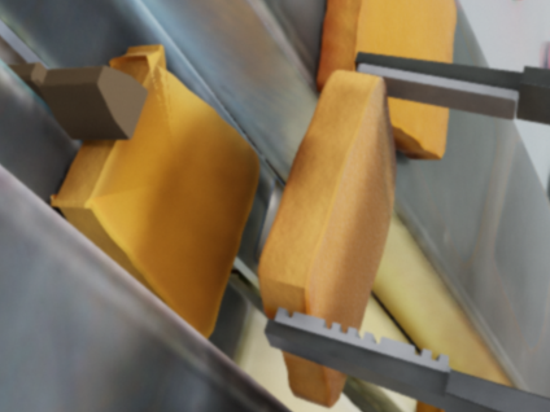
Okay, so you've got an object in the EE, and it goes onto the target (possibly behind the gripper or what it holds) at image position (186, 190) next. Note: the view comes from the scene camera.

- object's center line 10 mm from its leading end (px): x=348, y=237
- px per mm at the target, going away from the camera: 1.8
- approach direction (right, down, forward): [-0.80, 0.03, 0.60]
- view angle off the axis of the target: 57 deg
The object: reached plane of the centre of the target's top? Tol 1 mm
no
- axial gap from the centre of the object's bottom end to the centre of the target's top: 3.08 cm
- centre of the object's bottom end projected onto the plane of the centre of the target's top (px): x=227, y=224
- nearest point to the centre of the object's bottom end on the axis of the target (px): x=277, y=193
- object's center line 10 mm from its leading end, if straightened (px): x=346, y=231
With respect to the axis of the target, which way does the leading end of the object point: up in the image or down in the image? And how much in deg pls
up, 11 deg
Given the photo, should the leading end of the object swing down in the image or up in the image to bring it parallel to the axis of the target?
down
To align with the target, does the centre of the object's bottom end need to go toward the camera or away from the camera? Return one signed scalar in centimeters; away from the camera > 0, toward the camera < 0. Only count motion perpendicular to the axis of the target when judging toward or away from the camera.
-2.45
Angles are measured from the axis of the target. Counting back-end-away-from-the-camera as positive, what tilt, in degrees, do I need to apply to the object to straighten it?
-13 degrees
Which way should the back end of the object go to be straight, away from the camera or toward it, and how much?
Toward the camera, 13 degrees.
